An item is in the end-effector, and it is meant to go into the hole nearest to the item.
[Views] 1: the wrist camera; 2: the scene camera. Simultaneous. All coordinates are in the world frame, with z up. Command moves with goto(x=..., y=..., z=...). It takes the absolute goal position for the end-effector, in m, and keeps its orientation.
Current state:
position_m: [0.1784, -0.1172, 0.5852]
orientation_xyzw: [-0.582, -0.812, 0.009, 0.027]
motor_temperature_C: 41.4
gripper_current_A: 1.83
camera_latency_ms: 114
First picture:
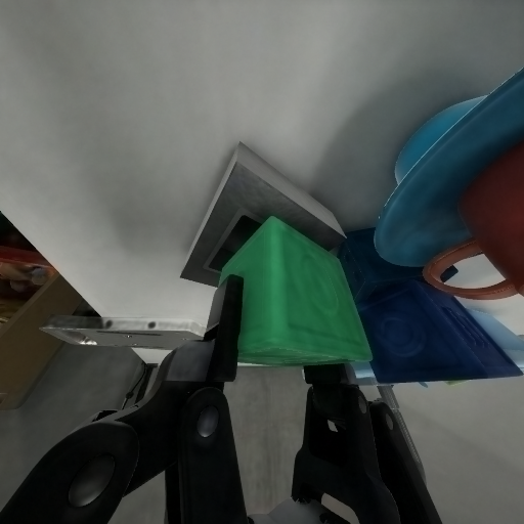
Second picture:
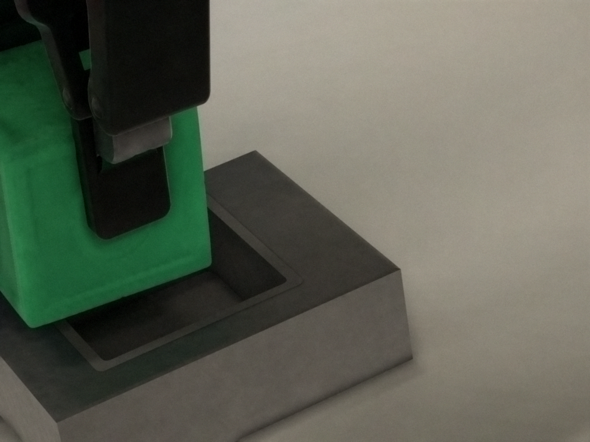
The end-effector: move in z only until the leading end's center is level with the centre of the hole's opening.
goto(x=0.1784, y=-0.1172, z=0.5723)
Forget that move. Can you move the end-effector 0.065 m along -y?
goto(x=0.1784, y=-0.1822, z=0.5852)
